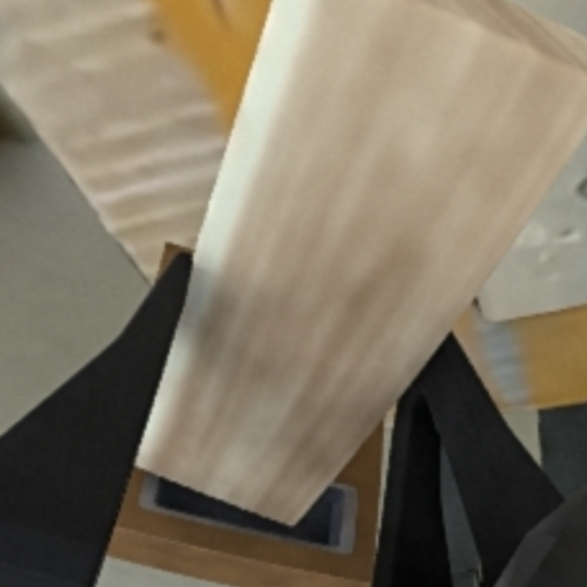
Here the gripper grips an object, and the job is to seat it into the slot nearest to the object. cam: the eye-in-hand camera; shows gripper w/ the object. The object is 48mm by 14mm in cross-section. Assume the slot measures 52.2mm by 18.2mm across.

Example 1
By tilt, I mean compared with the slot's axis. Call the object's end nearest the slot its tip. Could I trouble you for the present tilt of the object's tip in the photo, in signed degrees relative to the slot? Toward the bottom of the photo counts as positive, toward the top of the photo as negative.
+2°

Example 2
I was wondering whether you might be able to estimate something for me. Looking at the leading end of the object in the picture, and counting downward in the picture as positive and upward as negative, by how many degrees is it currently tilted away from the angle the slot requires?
+2°

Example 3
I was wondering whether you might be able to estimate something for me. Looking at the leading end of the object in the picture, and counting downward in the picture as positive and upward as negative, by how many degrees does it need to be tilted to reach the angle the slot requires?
-2°

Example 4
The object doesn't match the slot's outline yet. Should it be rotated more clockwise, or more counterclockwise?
It should be rotated more counterclockwise.

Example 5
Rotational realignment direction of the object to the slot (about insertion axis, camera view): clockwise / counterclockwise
counterclockwise

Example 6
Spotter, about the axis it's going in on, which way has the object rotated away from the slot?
Clockwise

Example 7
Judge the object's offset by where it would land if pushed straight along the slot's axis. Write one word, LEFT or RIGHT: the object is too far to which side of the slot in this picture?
LEFT

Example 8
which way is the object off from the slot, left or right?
left

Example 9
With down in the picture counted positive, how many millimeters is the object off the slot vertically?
-5 mm

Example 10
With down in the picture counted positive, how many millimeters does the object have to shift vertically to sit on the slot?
5 mm

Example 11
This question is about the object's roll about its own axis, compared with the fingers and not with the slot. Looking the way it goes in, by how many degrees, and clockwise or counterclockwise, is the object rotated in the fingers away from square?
It's rotated 9° clockwise away from square.
